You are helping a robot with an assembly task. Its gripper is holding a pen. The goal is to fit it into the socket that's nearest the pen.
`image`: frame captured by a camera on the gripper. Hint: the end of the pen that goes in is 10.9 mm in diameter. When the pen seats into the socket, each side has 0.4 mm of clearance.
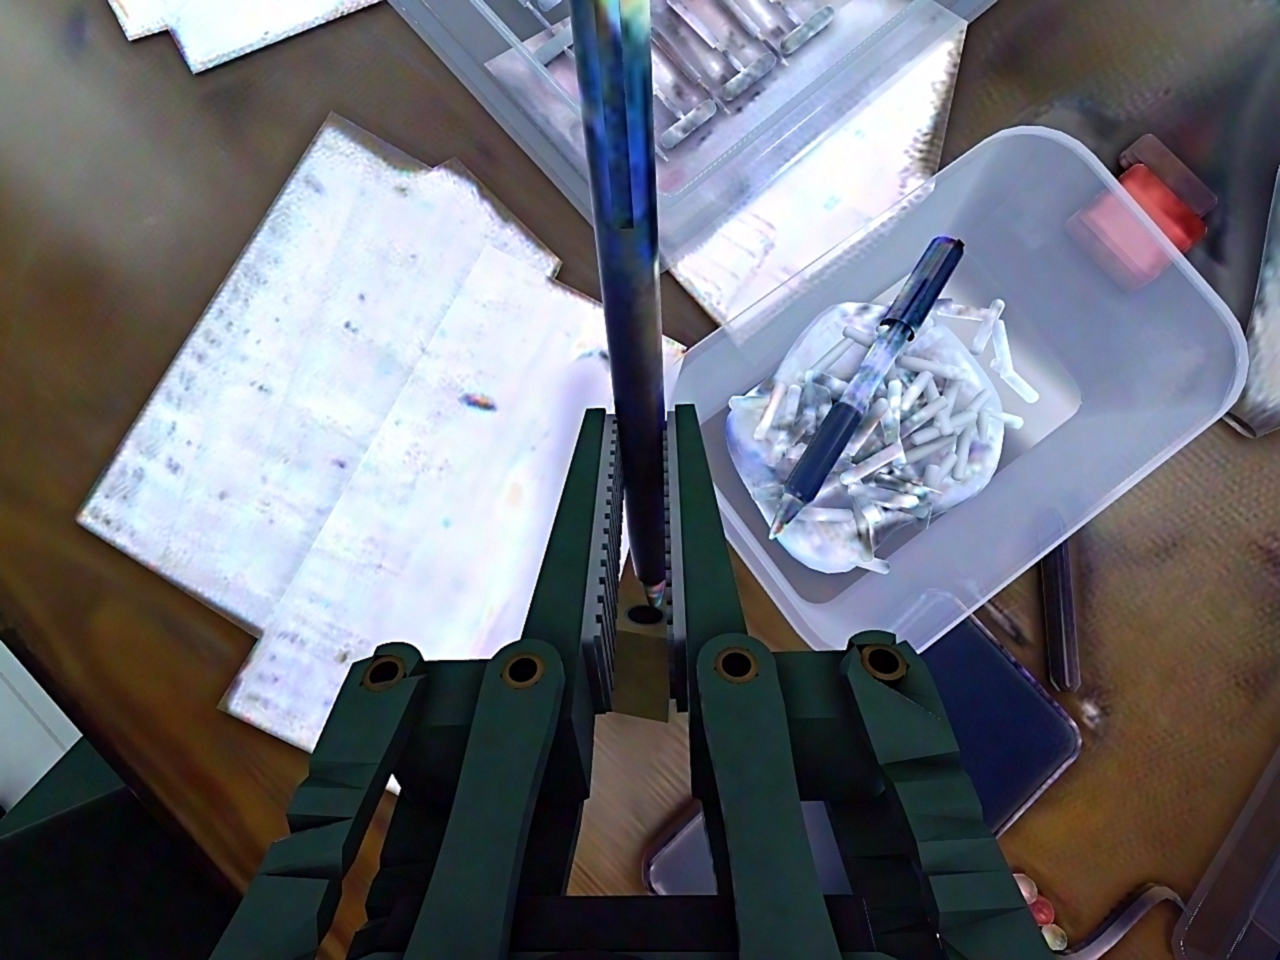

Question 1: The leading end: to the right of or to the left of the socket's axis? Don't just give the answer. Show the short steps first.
Leading end at (654, 606), socket at (645, 614)
Gap along the axis ≈ 1.4 mm
Pushed straight in, it lands at (654, 610)
Its miss has a component of 8.9 px to the right
Scale that way ≈ 3.11 px/mm
Offset = 8.9 / 3.11 = 2.9 mm
So: Right

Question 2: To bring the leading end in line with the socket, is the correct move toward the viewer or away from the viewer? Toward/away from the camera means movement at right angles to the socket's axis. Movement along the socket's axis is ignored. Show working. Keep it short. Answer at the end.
Leading end at (654, 606), socket at (645, 614)
Gap along the axis ≈ 1.4 mm
Pushed straight in, it lands at (654, 610)
Its miss has a component of 4.8 px away from the viewer
Scale that way ≈ 1.57 px/mm
Offset = 4.8 / 1.57 = 3.1 mm
So: Toward

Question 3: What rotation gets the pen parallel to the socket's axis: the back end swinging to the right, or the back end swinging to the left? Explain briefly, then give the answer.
Leading end at (654, 606)
50 mm back along its center line: (646, 498)
If it were straight, that would be at (662, 457)
The difference has a component of 13.9 px to the left
At about 3.52 px/mm, that's 13.9 / 3.52 = 3.9 mm
Its back end leans asin(3.9 / 50) = 4° that way, so its leading end points to the right
So: Right

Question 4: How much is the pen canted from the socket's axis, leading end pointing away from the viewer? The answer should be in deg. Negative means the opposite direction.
26
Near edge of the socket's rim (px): (644, 624)
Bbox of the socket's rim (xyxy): [627, 605, 663, 624]
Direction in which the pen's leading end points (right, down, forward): [0.06, 0.72, 0.69]
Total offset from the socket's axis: 4.2 mm
